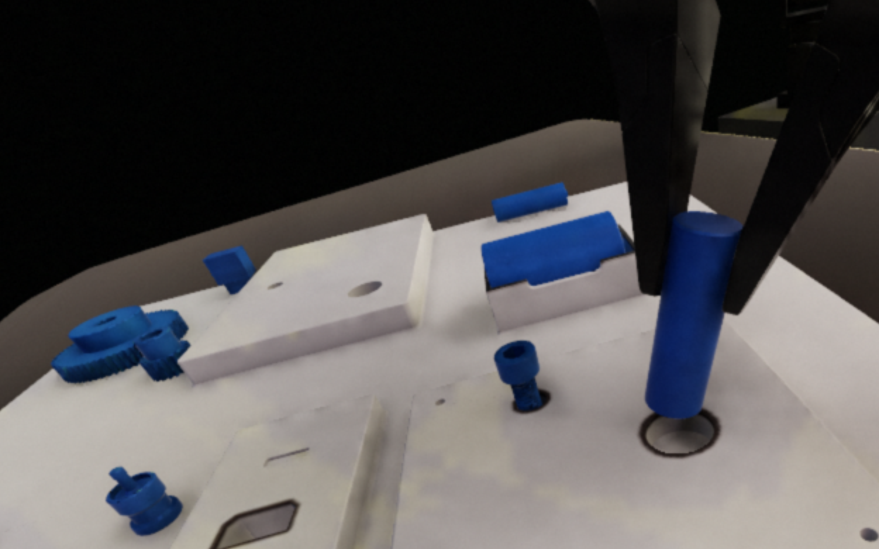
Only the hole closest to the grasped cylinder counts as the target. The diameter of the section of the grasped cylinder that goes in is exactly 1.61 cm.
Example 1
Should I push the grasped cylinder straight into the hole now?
No. Swing the grasped cylinder's upper end 15° left, pivoting on its leading end. Move the grasped cylinder 0.7 mm right and 4.5 mm to the near side. Then push it straight in.
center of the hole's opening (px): (679, 429)
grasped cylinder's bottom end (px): (673, 402)
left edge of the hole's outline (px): (645, 433)
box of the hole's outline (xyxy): [645, 408, 713, 453]
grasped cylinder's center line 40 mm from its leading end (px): (700, 261)
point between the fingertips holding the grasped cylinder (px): (698, 304)
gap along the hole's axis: 6.1 mm
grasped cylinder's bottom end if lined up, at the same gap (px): (676, 412)
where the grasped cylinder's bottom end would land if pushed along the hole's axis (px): (675, 419)
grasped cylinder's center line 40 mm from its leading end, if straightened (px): (655, 264)
